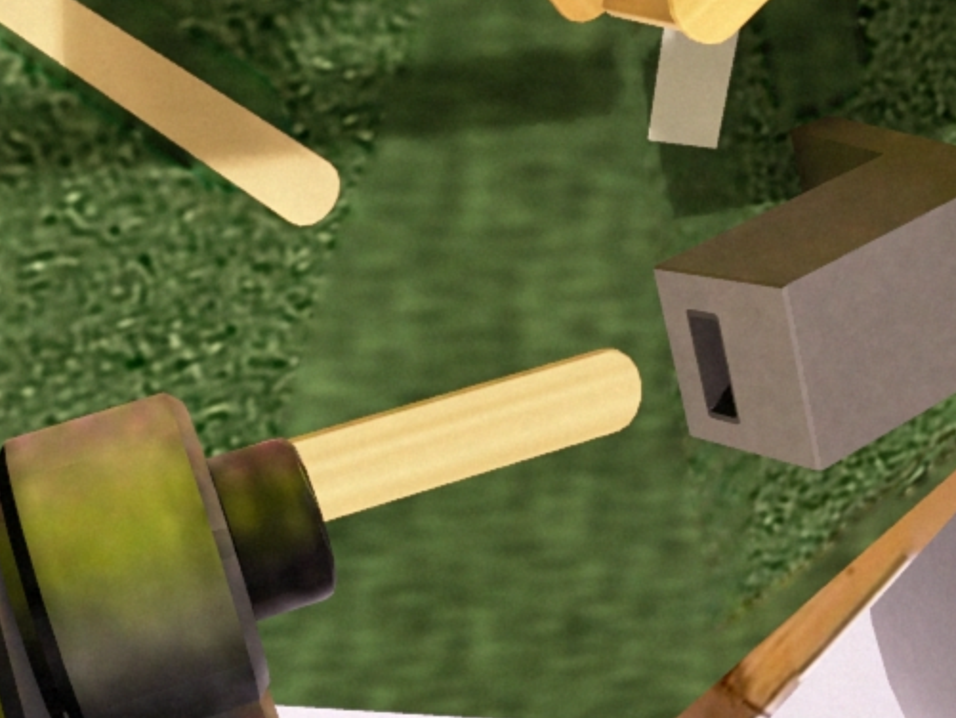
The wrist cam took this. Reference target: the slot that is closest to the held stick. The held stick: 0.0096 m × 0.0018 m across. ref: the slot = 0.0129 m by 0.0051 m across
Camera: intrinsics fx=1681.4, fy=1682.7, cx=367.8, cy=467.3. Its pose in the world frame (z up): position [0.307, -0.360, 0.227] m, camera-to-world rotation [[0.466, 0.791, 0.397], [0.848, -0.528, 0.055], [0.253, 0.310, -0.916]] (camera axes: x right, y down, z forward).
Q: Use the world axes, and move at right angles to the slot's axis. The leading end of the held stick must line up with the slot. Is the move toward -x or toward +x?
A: +x
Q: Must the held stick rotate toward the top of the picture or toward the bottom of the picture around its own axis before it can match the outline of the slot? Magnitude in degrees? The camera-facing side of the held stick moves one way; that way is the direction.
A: 1 degree down
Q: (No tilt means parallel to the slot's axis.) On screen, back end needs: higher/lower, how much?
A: Lower, 10°
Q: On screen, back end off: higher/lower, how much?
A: Higher, 10°
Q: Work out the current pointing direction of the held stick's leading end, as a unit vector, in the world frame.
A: [0.34, 0.93, -0.16]
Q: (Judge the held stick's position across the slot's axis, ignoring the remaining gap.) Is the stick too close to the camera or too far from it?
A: Too close
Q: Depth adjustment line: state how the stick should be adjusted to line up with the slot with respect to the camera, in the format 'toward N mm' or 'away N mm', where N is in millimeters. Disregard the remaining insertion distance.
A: away 5 mm
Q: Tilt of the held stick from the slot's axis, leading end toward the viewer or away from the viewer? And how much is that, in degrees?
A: 3 degrees toward
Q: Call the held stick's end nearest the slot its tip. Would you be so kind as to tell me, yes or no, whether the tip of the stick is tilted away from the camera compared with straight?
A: No
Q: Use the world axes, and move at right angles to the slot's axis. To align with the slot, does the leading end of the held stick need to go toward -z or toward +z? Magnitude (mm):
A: 3 mm -z
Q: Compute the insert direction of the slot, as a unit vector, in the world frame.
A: [0.21, 0.94, -0.28]
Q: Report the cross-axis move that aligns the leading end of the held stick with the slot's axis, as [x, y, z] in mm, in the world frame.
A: [4.0, -1.7, -2.8]
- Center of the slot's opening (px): (713, 367)
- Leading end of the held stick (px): (637, 381)
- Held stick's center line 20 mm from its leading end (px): (484, 427)
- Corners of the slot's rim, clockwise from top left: (688, 315), (717, 320), (737, 418), (709, 411)
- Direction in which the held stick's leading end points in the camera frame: [0.90, -0.27, 0.33]
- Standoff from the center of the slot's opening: 13 mm
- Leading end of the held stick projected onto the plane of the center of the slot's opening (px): (722, 337)
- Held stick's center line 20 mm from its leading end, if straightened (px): (500, 453)
